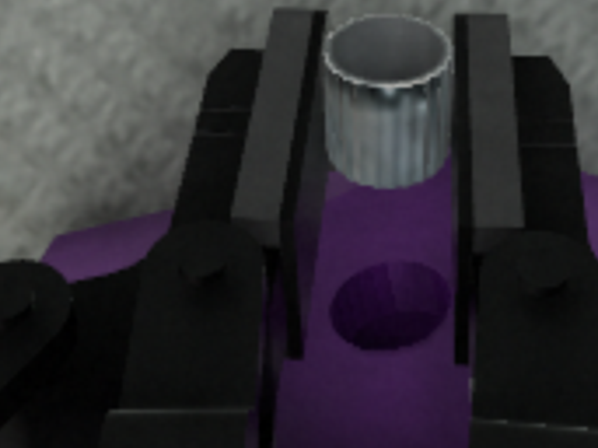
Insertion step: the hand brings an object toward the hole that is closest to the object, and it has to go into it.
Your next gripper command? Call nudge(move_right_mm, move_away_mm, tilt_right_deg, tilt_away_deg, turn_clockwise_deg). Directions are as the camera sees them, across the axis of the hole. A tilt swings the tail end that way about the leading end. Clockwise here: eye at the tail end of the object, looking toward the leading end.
nudge(-4.1, 3.4, -10, 2, 0)
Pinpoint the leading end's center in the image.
(387, 153)
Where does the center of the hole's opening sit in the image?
(389, 304)
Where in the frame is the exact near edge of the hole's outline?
(399, 348)
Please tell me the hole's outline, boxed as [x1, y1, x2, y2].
[329, 260, 450, 350]
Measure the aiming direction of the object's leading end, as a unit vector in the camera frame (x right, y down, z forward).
[0.02, 0.88, 0.47]
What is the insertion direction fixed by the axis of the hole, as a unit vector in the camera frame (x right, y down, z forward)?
[0.19, 0.87, 0.45]
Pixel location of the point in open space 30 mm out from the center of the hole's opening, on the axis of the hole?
(348, 127)
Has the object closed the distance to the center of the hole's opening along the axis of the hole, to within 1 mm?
no
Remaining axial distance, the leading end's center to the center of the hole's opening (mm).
27.2 mm
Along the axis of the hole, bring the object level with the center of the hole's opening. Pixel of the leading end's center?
(423, 314)
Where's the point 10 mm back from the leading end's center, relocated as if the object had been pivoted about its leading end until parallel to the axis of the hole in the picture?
(373, 88)
